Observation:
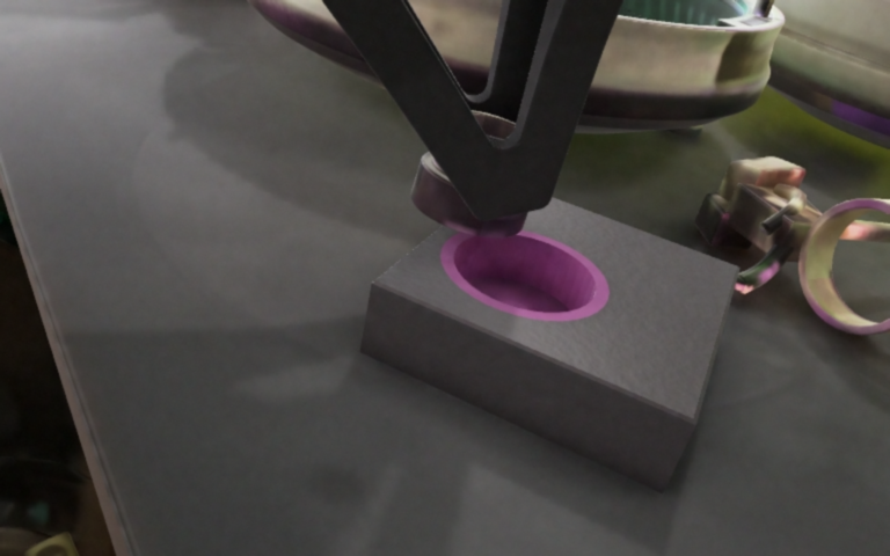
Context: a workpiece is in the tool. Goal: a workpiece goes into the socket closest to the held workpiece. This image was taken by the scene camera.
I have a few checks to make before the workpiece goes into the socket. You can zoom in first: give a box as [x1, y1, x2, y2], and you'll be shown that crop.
[210, 0, 620, 410]
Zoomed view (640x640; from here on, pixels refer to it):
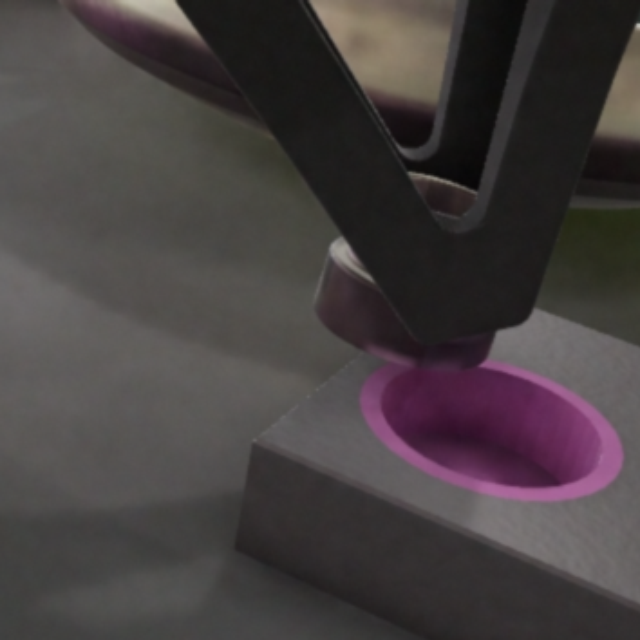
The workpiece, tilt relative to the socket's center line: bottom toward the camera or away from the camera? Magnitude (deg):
Toward, 5°
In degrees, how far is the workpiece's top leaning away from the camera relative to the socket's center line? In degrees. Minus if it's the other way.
5
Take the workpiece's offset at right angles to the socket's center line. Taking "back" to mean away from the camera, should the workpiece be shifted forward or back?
forward
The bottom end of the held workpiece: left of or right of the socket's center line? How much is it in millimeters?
Left, 14.8 mm
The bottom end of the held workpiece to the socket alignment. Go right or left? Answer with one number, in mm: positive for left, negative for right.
-14.8
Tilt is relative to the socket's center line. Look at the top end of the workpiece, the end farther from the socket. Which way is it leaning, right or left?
Right
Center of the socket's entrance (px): [491, 421]
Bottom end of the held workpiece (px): [400, 330]
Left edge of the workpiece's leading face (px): [313, 301]
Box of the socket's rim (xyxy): [380, 364, 602, 487]
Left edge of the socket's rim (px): [381, 392]
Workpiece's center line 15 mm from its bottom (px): [433, 226]
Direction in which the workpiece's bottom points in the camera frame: [-0.27, 0.85, 0.44]
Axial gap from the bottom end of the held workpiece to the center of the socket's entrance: 5.4 mm
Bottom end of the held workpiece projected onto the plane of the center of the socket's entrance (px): [392, 364]
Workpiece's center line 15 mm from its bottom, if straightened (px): [424, 227]
